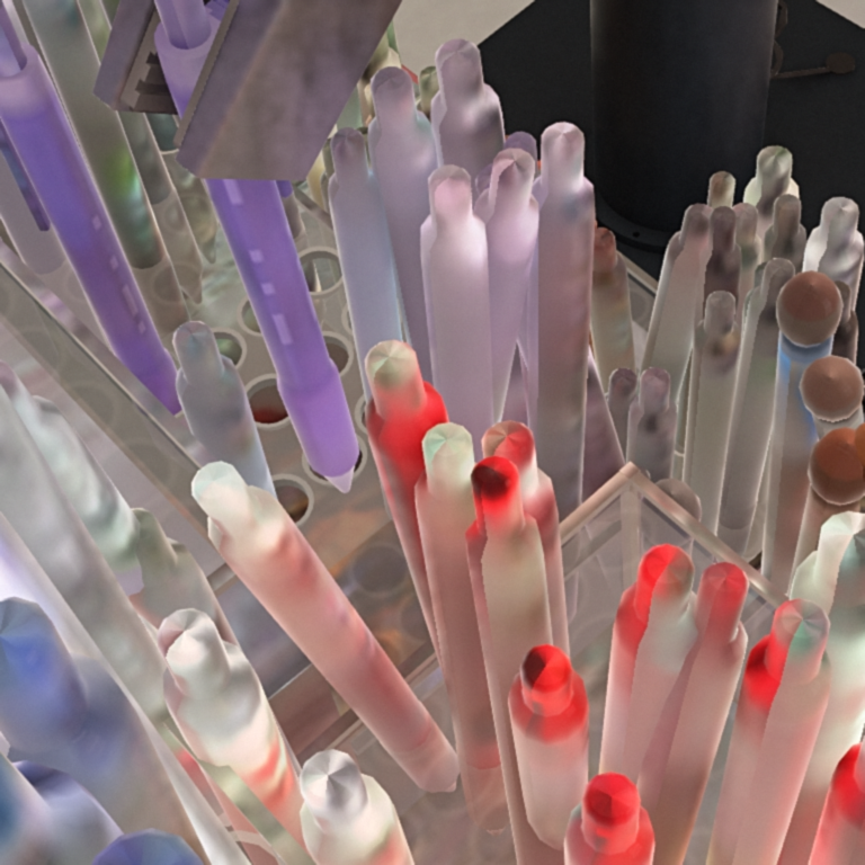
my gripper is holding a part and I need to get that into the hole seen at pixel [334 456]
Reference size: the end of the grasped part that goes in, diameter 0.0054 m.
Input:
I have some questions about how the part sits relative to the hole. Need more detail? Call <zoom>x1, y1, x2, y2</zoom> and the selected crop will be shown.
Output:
<zoom>220, 380, 460, 620</zoom>
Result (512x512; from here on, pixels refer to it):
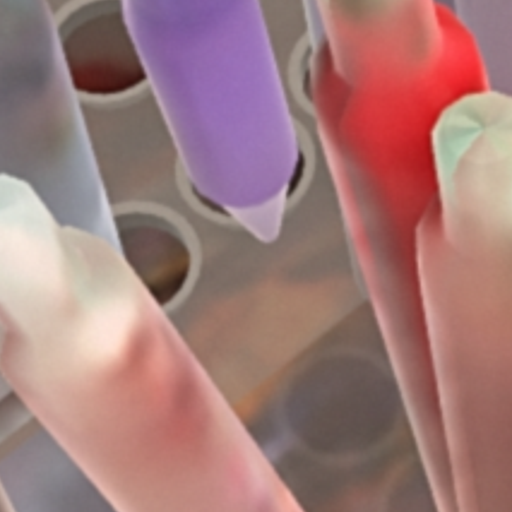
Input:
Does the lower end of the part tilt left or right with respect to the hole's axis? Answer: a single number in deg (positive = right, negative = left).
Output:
2
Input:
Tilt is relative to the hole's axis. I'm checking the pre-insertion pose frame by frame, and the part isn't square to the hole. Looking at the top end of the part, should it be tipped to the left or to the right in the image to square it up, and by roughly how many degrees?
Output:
To the right, about 2°
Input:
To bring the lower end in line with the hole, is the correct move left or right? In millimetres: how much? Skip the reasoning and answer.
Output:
0 mm
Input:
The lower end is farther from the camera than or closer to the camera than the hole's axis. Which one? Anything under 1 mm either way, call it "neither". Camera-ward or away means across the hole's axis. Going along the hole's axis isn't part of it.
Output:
closer
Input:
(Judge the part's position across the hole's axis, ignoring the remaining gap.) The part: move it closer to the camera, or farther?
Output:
Farther
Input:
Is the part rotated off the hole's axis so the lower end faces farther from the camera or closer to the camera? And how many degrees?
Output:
2° farther
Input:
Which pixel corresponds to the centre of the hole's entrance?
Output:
(245, 164)
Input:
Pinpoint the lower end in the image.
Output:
(269, 237)
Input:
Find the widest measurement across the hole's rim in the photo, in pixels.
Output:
120
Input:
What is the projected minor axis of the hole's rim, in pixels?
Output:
100
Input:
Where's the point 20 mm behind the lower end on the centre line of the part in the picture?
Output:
(234, 135)
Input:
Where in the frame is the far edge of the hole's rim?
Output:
(231, 116)
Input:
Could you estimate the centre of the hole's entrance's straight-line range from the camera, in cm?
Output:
34.6 cm
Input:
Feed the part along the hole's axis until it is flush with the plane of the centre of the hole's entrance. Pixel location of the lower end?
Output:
(272, 245)
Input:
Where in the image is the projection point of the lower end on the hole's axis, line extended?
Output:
(243, 156)
